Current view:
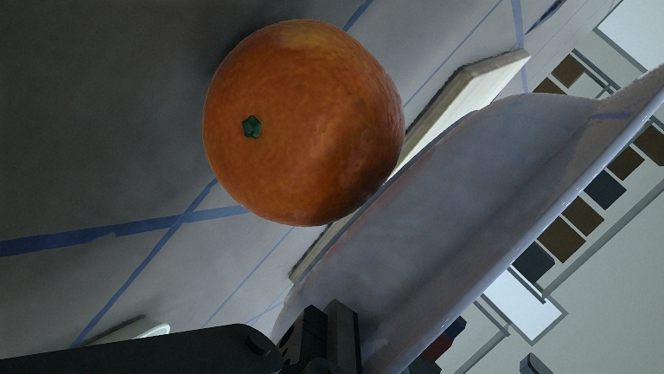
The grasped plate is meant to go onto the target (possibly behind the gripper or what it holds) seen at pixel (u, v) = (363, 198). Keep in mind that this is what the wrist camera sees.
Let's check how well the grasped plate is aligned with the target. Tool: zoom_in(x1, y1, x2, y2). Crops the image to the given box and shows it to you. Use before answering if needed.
zoom_in(220, 54, 540, 374)
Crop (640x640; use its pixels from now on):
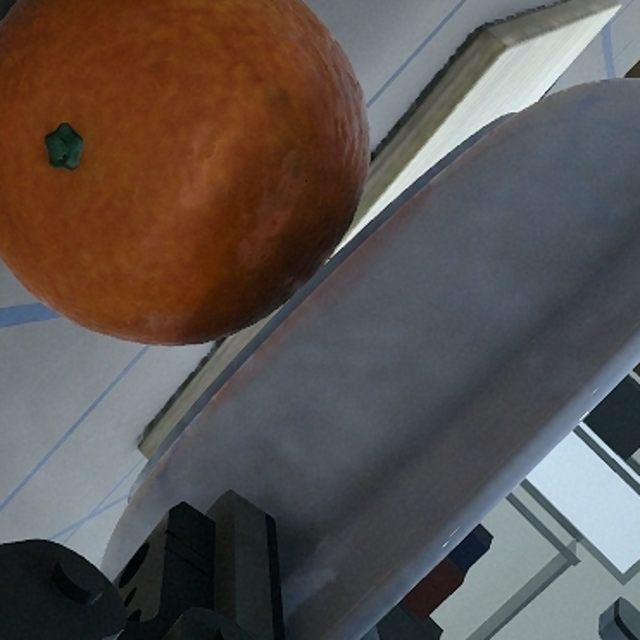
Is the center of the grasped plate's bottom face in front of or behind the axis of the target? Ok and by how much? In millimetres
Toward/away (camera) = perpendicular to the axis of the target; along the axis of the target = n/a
Can't tell exactly from this view: somewhere between 4.0 mm in front and 6.0 mm behind. I'd look again from closer, or from another side.
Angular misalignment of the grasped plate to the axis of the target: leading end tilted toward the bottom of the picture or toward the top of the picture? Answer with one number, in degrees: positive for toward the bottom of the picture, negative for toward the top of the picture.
0.0
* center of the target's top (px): (287, 289)
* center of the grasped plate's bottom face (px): (325, 313)
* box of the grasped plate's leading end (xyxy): [125, 110, 518, 505]
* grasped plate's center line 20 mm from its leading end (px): (400, 388)
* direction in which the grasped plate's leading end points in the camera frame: [-0.69, -0.70, 0.18]
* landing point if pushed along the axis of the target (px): (295, 283)
